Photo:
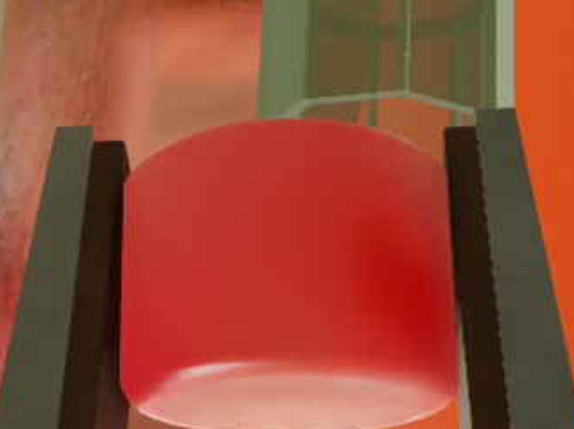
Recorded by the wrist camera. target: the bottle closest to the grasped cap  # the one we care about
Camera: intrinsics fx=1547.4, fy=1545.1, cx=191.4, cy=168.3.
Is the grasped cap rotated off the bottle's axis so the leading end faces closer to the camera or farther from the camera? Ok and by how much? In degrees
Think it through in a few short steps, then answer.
Leading end at (286, 174)
20 mm back along its center line: (289, 376)
If it were straight, that would be at (275, 375)
The difference has a component of 0.5 px farther from the camera
At about 2.75 px/mm, that's 0.5 / 2.75 = 0.2 mm
Its tail end leans asin(0.2 / 20) = 1° that way, so its leading end points closer to the camera
Answer: Closer, 1°

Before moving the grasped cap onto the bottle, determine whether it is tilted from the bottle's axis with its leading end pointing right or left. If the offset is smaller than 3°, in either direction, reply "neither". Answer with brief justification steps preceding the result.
Leading end at (286, 174)
20 mm back along its center line: (289, 376)
If it were straight, that would be at (275, 375)
The difference has a component of 14.6 px right
At about 10.88 px/mm, that's 14.6 / 10.88 = 1.3 mm
Its tail end leans asin(1.3 / 20) = 4° that way, so its leading end points left
Answer: Left

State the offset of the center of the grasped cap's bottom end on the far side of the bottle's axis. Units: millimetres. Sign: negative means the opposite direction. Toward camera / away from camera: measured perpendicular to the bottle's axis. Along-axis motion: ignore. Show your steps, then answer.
Leading end at (286, 174), bottle at (385, 144)
Gap along the axis ≈ 5.7 mm
Pushed straight on, it lands at (288, 121)
Its miss has a component of 19.6 px closer to the camera
Scale that way ≈ 4.01 px/mm
Offset = 19.6 / 4.01 = 4.9 mm
Answer: -4.9

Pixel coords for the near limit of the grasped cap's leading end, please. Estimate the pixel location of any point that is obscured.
(283, 111)

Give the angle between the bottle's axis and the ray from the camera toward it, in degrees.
67°

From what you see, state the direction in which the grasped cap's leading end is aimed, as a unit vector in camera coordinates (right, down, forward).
[0.01, -0.93, 0.37]
